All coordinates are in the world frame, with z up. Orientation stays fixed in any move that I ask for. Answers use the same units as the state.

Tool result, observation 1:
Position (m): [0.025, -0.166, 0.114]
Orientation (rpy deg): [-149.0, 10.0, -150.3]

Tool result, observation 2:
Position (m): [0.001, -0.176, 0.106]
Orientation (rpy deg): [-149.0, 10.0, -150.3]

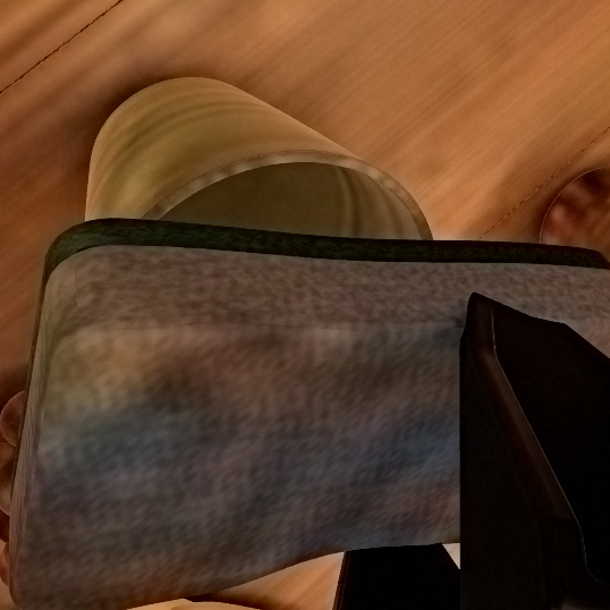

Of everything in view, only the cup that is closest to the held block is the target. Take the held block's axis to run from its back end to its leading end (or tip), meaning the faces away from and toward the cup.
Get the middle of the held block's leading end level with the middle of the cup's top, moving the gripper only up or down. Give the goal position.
[0.001, -0.176, 0.096]
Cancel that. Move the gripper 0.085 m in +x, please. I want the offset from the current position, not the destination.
[0.085, 0.000, 0.000]
